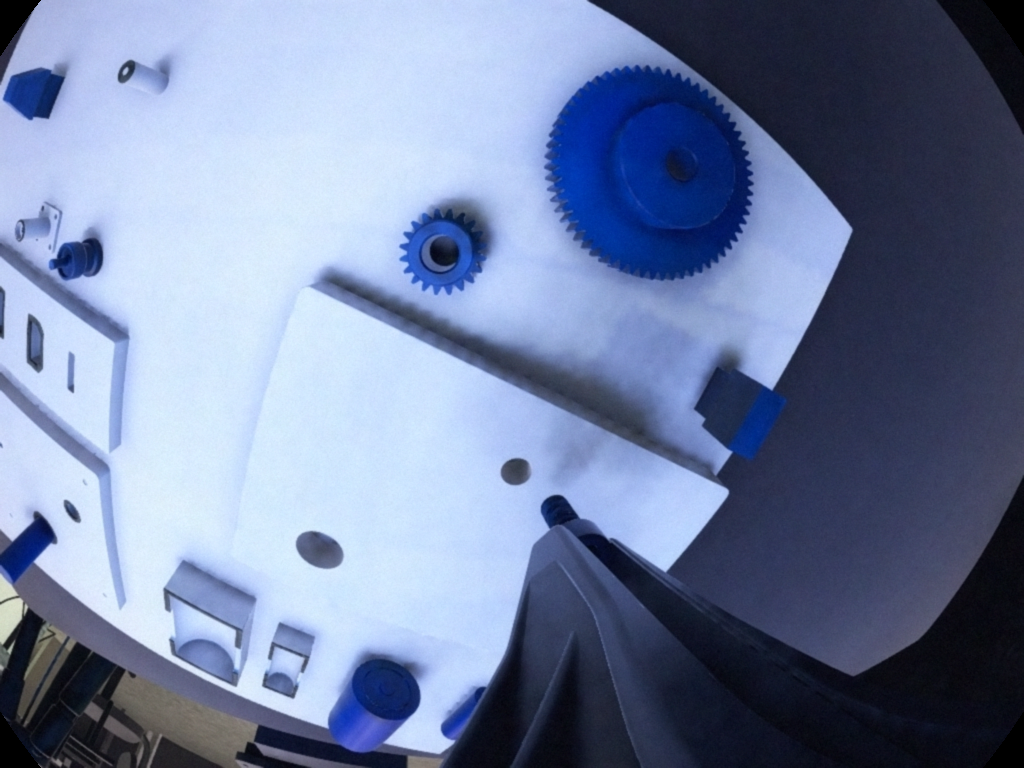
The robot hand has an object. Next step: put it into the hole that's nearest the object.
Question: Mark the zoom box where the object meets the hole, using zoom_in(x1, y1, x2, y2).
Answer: zoom_in(470, 430, 630, 590)
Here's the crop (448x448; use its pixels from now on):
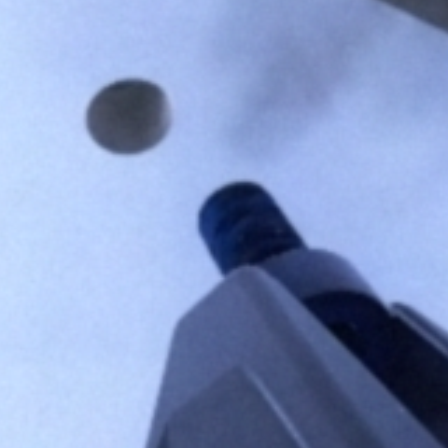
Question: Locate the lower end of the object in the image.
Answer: (235, 215)
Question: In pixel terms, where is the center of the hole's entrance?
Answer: (130, 117)
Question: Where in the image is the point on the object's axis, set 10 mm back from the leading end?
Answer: (263, 260)
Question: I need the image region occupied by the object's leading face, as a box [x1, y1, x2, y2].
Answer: [196, 179, 274, 251]
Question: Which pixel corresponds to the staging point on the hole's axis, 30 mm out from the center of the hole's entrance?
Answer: (171, 308)
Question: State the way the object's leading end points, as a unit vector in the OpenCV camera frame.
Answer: [-0.16, -0.14, 0.98]
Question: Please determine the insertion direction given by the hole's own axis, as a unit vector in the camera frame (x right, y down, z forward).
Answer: [-0.10, -0.34, 0.94]
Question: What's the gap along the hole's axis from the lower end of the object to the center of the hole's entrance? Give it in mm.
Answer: 9.9 mm
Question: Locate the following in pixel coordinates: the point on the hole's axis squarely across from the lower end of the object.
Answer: (142, 171)
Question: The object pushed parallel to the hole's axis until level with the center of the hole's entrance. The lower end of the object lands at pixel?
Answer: (218, 161)
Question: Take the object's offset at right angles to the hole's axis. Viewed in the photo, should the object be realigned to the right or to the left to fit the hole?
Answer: Left
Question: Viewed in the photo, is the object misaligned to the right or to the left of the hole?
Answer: Right
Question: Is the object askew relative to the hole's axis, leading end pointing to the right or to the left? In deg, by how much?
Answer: Left, 6°
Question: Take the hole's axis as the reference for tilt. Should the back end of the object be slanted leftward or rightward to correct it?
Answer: It should be slanted leftward.
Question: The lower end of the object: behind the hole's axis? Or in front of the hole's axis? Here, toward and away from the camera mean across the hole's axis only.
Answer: Behind
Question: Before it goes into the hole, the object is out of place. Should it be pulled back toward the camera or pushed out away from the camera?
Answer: Pulled back
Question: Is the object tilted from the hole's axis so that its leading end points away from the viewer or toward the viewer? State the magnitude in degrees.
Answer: Away, 10°
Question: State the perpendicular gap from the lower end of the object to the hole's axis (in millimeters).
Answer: 11.3 mm
